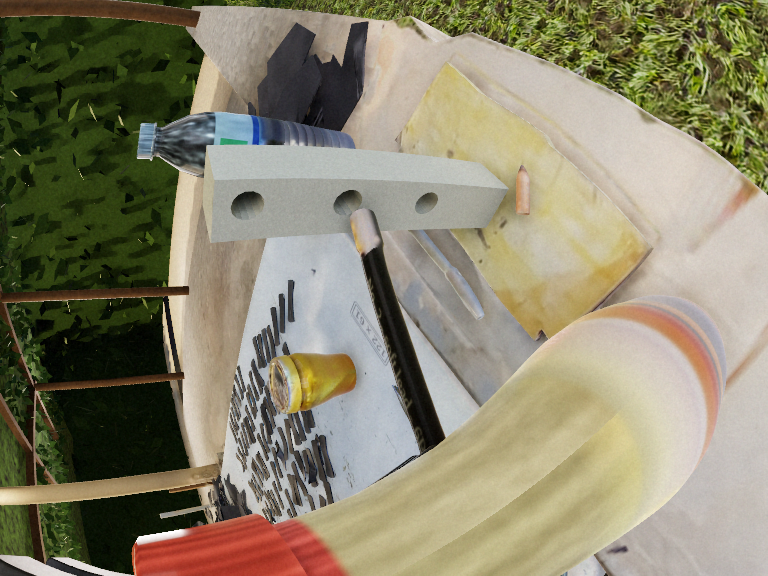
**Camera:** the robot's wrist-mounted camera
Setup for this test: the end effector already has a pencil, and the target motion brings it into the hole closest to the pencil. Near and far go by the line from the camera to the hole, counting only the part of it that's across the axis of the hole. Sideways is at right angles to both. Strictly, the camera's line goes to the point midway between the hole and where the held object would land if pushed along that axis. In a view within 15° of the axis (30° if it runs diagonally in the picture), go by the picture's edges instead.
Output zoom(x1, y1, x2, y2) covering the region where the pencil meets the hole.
zoom(300, 170, 430, 300)
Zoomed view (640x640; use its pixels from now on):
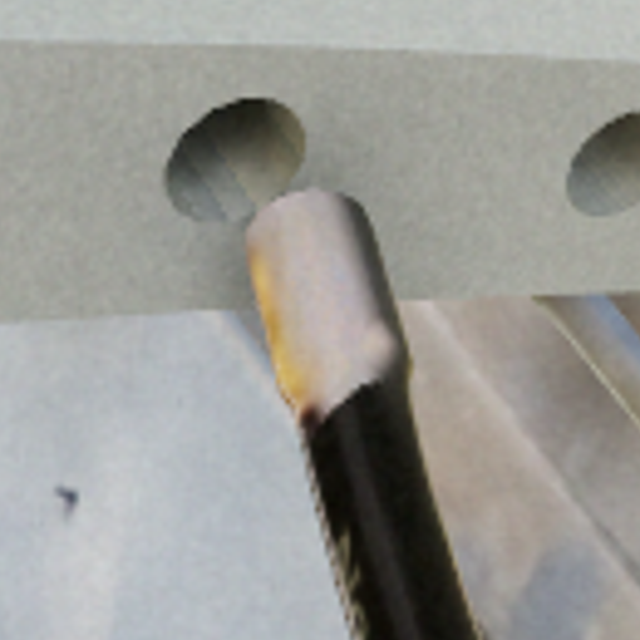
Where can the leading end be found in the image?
(305, 230)
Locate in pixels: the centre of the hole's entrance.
(235, 162)
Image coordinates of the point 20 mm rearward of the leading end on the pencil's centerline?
(356, 389)
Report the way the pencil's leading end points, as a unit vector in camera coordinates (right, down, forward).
[-0.25, -0.80, 0.55]
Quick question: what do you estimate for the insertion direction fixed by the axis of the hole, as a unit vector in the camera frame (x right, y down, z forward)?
[-0.45, -0.71, 0.54]
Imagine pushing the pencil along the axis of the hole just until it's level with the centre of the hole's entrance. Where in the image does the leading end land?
(280, 194)
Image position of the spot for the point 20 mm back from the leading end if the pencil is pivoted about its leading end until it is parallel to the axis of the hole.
(402, 370)
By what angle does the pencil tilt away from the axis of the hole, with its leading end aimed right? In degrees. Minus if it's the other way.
12
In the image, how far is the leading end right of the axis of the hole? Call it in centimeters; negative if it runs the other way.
0.17
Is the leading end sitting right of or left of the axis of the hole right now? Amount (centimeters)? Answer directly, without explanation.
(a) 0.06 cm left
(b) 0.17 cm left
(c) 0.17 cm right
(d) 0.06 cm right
c
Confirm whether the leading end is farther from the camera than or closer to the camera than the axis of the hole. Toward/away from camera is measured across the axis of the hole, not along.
Farther
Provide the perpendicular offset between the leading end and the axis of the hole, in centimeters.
0.70
